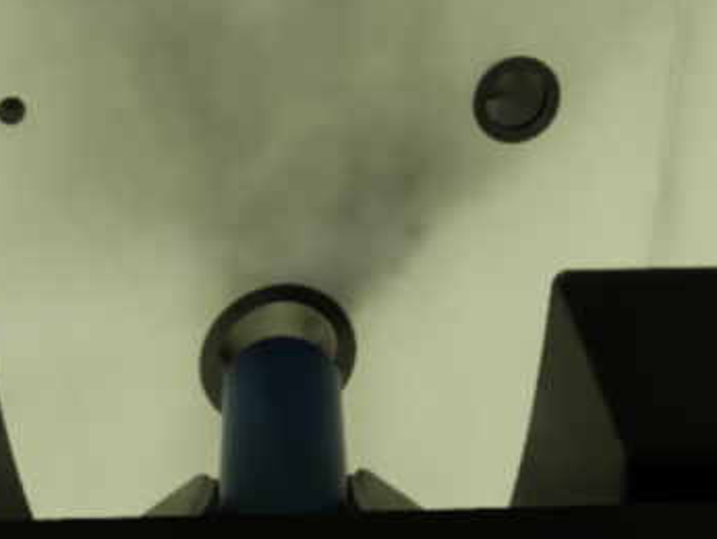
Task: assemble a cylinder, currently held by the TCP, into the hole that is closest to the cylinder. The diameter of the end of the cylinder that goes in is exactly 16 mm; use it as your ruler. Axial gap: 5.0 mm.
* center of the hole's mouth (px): (278, 358)
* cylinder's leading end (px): (282, 384)
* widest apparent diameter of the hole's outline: 125 px
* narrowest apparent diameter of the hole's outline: 108 px
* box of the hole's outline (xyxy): [217, 301, 337, 413]
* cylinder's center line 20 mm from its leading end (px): (283, 505)
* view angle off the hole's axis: 36°
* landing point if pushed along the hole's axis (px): (276, 361)

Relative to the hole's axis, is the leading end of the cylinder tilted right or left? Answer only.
right

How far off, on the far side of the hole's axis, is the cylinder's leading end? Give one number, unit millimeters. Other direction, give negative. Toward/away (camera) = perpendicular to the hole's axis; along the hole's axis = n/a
0.3

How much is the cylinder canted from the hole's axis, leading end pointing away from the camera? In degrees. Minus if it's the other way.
-2

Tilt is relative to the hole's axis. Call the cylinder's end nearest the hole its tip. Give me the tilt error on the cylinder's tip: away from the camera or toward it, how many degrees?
Toward the camera, 2°

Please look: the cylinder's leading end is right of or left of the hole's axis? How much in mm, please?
left, 0.4 mm
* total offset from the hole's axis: 0.5 mm
